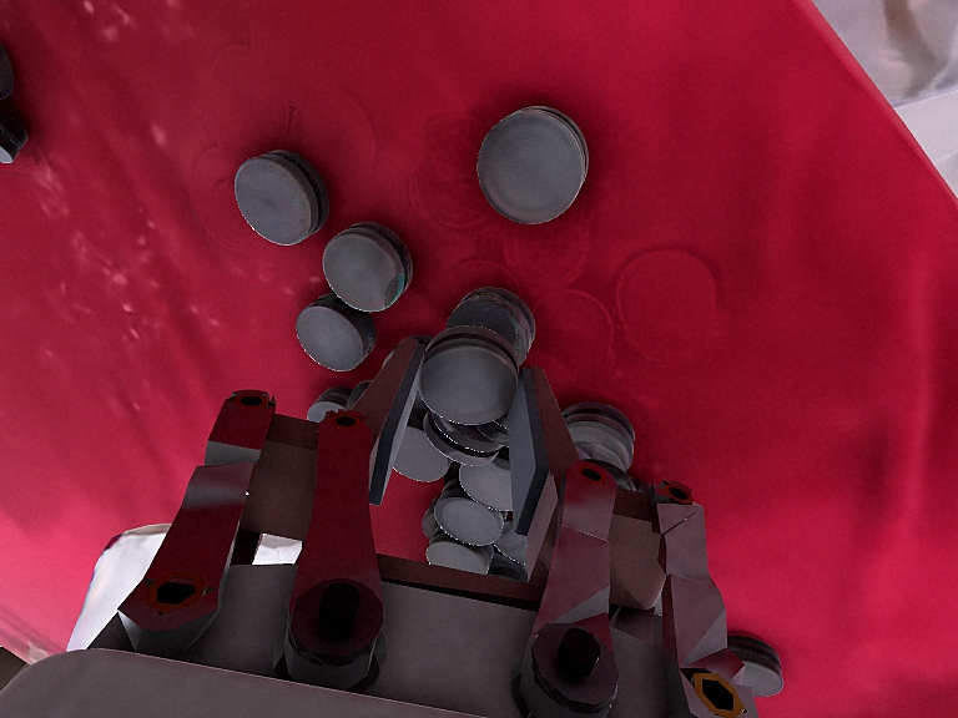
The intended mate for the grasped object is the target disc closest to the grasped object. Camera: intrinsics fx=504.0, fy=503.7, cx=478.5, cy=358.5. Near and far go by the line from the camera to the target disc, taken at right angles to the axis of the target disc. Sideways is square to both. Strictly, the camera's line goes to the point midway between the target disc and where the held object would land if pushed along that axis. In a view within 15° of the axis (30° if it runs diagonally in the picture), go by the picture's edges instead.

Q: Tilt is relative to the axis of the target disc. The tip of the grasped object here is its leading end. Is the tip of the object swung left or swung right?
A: It's swung left.
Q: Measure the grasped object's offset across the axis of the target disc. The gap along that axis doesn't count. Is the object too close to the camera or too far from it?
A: Too close
